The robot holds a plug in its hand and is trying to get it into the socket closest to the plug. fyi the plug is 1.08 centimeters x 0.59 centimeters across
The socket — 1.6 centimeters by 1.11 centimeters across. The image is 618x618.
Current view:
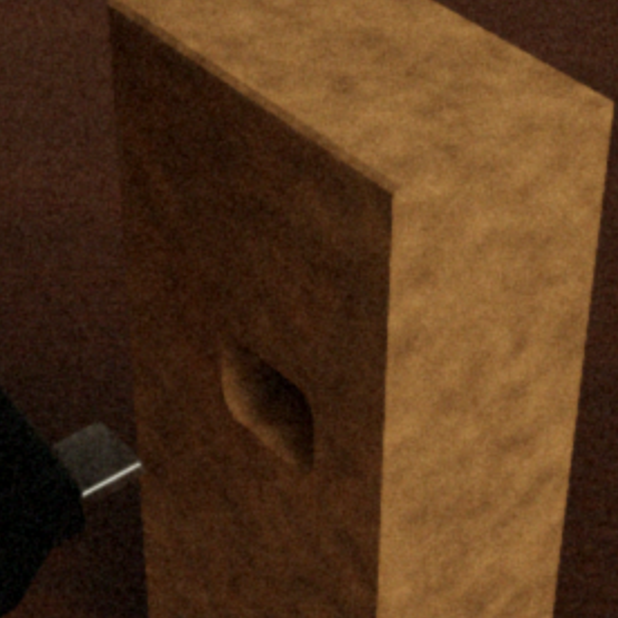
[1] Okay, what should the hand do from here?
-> Tilt the plug's tail end 4° toward the top of the picture and 4° toward the viewer, pivoting on its leading end. Twist it 2° anticlockwise, as seen from its tail end. Move the plug 2 mm toward the bottom of the picture and 3 mm away from the viewer. Then guide it straight in.
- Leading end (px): [122, 447]
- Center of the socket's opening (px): [266, 404]
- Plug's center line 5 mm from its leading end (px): [77, 471]
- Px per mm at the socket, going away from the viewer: 4.5
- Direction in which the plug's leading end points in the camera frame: [0.73, -0.43, 0.53]
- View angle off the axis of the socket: 63°
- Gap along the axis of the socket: 18 mm
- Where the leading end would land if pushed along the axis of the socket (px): [268, 380]
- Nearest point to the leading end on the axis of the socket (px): [121, 472]
